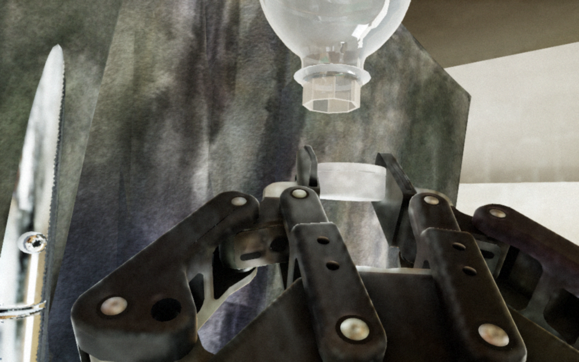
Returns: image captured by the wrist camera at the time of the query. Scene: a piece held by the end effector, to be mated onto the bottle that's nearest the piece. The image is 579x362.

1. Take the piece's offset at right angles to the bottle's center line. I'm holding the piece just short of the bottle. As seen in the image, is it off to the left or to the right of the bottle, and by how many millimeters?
To the right, 7.5 mm

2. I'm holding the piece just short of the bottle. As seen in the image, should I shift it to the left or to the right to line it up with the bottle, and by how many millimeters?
To the left, 7.5 mm

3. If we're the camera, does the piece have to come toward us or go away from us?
away from us

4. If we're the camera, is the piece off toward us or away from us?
toward us
